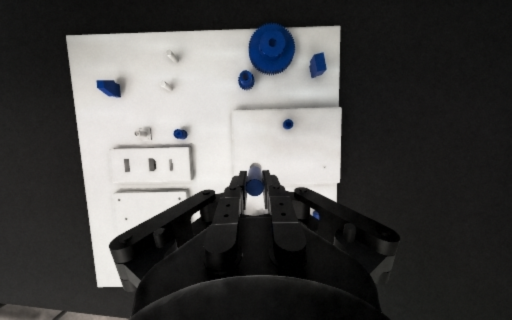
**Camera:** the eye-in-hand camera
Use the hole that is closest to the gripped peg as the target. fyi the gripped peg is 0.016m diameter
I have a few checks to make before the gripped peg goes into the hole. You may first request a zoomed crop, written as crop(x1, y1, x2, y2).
crop(200, 140, 300, 240)
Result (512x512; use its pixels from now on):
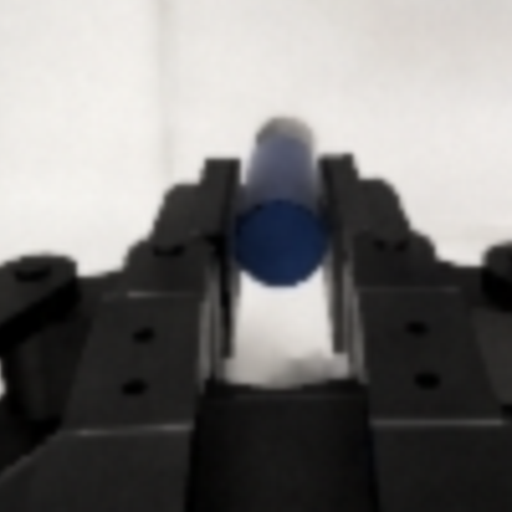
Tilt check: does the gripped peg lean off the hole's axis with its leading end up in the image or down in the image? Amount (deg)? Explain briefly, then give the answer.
Leading end at (281, 168)
30 mm back along its center line: (280, 209)
If it were straight, that would be at (279, 194)
The difference has a component of 15.4 px down in the image
At about 5.05 px/mm, that's 15.4 / 5.05 = 3.0 mm
Its tail end leans asin(3.0 / 30) = 6° that way, so its leading end points up in the image
Final answer: 6° up
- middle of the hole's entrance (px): (285, 146)
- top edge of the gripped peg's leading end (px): (281, 134)
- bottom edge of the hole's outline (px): (285, 176)
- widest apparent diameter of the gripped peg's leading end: 69 px
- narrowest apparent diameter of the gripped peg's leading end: 66 px
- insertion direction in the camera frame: [0.01, -0.09, 1.00]
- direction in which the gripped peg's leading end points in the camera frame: [0.00, -0.19, 0.98]
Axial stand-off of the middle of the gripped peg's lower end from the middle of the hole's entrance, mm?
Unclear when looking along the axis: probably 19 to 42 mm. A side view would help.
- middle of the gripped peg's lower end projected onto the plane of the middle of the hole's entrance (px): (283, 146)
